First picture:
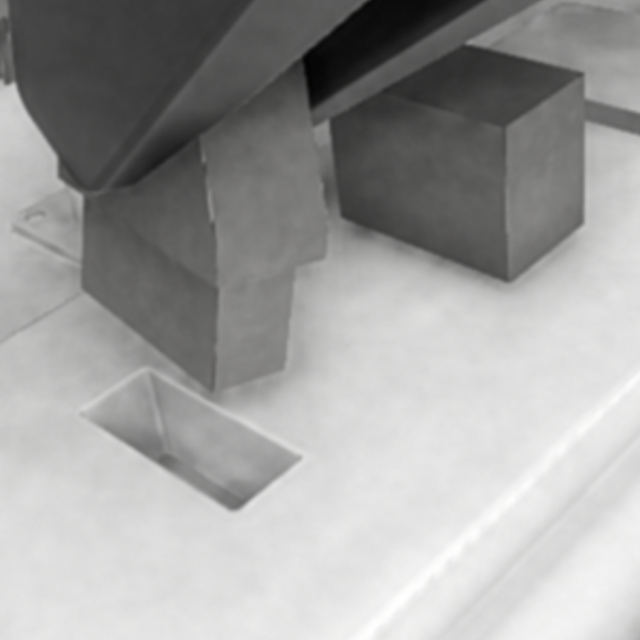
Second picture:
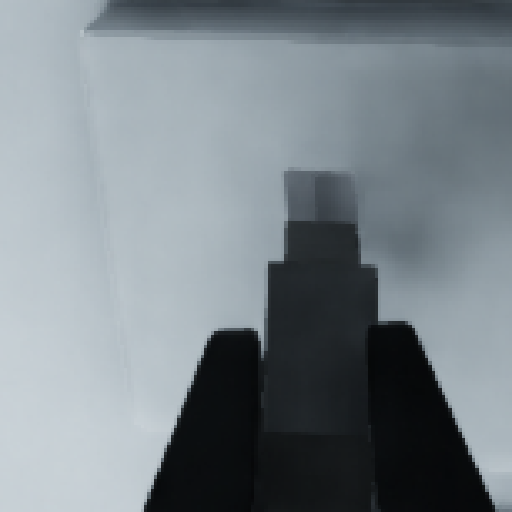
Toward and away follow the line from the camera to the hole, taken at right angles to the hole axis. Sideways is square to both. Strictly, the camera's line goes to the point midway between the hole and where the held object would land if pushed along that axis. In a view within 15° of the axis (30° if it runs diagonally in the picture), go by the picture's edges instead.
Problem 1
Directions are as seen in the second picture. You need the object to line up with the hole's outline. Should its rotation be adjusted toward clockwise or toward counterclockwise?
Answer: It should be adjusted toward counterclockwise.

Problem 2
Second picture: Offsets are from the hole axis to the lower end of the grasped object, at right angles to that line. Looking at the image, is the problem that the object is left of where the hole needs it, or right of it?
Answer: It's right of it.

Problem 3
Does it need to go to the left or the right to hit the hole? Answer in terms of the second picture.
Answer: left

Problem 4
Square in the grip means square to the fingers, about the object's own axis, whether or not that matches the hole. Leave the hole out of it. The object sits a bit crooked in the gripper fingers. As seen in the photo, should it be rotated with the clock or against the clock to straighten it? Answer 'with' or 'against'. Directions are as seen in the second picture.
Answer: against

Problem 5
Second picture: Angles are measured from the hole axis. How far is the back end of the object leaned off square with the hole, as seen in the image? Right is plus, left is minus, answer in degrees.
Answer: 15°

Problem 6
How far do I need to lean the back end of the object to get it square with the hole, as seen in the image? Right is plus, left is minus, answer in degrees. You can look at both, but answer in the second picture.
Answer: -15°

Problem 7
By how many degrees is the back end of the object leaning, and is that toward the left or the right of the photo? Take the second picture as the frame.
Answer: 15°, toward the right.

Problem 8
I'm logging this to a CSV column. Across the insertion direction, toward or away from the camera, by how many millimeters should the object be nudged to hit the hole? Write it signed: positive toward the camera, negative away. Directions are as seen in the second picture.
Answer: -0.9
